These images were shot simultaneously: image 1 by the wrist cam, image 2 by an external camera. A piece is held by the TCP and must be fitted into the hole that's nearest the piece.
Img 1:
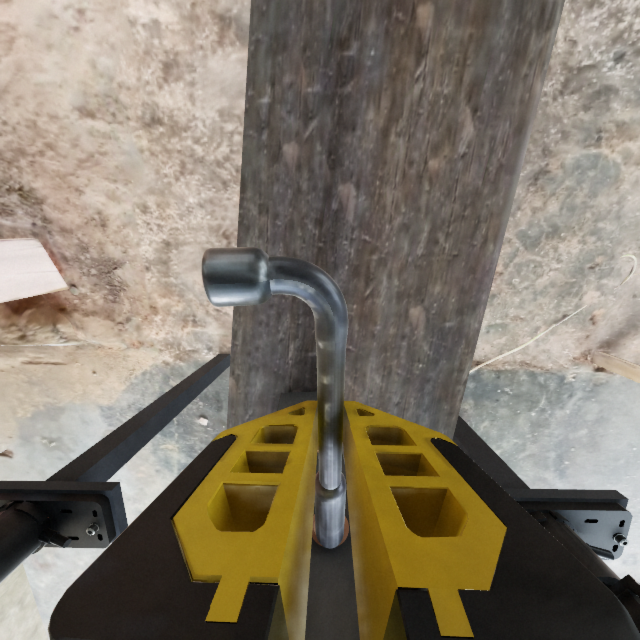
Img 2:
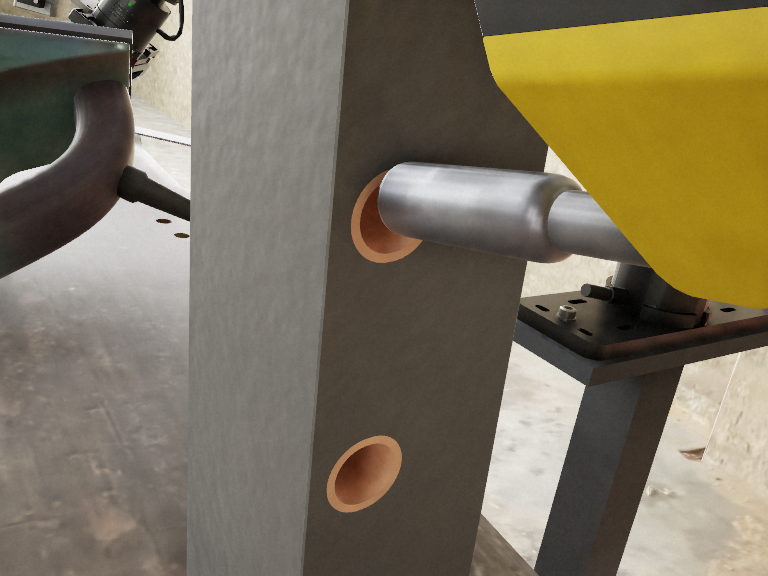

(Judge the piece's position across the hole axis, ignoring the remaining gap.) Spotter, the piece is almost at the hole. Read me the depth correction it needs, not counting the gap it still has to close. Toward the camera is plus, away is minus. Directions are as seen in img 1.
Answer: -4.1 mm
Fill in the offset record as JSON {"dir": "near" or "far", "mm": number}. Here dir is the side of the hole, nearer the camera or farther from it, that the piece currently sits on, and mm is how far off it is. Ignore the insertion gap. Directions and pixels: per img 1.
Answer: {"dir": "near", "mm": 4.1}
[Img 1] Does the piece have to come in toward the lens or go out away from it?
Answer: out
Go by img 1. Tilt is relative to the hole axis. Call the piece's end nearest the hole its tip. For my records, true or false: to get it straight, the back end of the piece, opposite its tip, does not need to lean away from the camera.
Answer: False
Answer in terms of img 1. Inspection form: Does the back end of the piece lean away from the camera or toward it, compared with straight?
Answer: The back end leans 13° toward the camera.
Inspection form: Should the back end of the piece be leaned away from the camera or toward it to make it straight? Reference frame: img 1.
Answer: The back end should be leaned 13° away from the camera.
